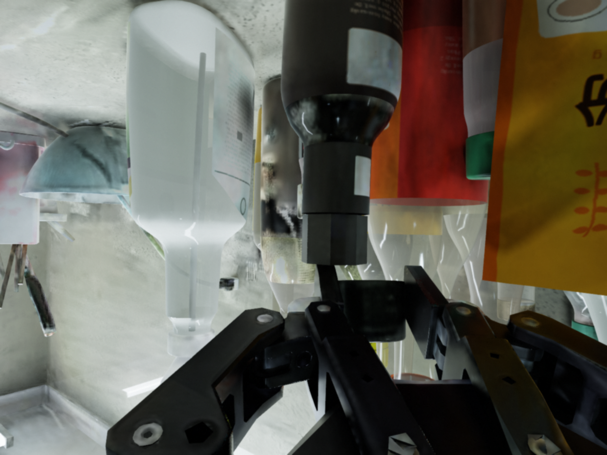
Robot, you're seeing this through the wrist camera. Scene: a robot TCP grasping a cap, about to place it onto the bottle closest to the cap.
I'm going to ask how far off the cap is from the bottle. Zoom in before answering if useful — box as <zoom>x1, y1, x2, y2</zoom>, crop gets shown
<zoom>260, 220, 450, 410</zoom>
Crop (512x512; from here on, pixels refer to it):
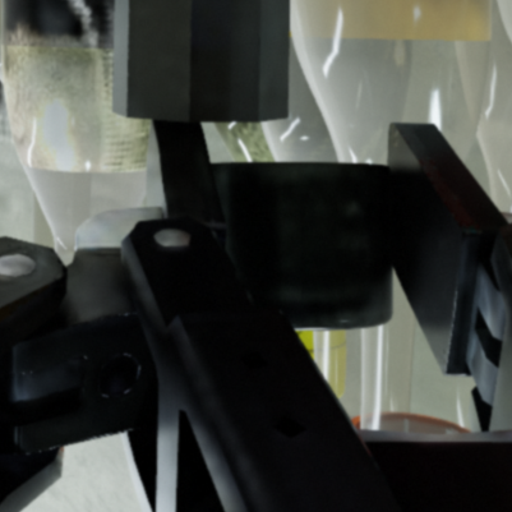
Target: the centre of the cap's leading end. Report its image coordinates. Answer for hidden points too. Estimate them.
(285, 165)
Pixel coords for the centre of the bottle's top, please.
(198, 115)
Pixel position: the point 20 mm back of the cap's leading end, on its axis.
(288, 291)
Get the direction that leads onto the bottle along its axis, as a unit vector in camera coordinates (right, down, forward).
[0.02, -1.00, 0.01]
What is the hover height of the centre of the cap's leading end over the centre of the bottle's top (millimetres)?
7.8 mm
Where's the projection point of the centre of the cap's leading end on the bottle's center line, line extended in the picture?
(197, 163)
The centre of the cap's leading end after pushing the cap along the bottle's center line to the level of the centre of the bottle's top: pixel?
(286, 116)
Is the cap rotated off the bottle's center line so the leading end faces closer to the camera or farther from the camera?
farther
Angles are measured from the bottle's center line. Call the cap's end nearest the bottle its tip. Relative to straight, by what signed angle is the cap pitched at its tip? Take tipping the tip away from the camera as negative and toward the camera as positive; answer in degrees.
-9°
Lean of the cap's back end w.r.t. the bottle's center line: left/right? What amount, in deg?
right, 2 degrees
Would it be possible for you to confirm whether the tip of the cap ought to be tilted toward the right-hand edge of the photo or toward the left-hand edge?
It ought to be tilted toward the right-hand edge.
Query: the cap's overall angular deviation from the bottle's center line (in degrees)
9 degrees
